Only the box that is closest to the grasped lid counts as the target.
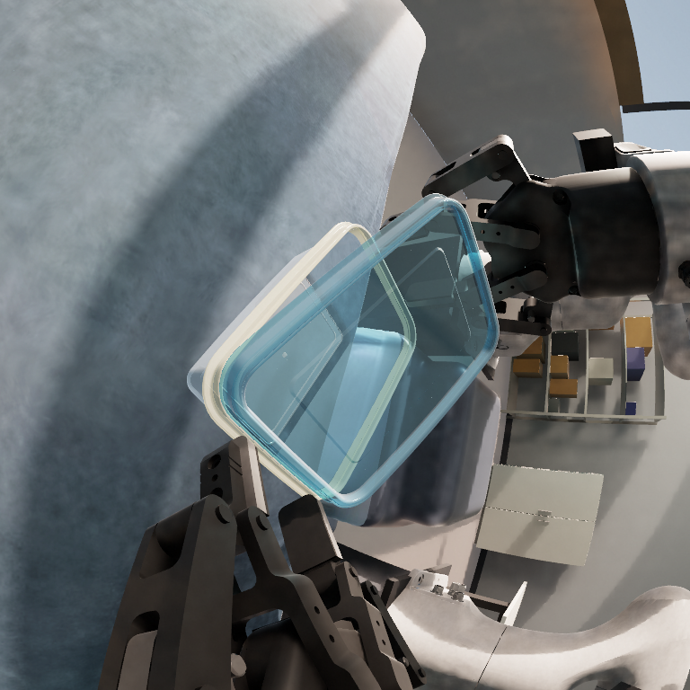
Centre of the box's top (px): [347, 355]
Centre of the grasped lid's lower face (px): [394, 354]
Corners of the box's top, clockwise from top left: [360, 212], [421, 336], [332, 510], [199, 392]
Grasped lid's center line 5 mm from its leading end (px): [401, 357]
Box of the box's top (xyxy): [199, 212, 421, 510]
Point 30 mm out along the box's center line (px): [393, 356]
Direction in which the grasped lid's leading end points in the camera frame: [-0.56, -0.25, 0.79]
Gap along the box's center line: 31 mm
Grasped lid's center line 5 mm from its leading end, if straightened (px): [403, 354]
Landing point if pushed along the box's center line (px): [346, 354]
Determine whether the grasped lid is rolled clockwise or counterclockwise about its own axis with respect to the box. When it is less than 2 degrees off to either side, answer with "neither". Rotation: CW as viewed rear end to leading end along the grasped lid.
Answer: neither
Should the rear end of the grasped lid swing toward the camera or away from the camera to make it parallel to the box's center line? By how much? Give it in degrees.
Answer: Away, 14 degrees
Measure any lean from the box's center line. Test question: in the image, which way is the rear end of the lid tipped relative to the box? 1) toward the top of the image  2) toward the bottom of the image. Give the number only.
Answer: 2
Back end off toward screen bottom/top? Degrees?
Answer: Toward screen bottom, 16°
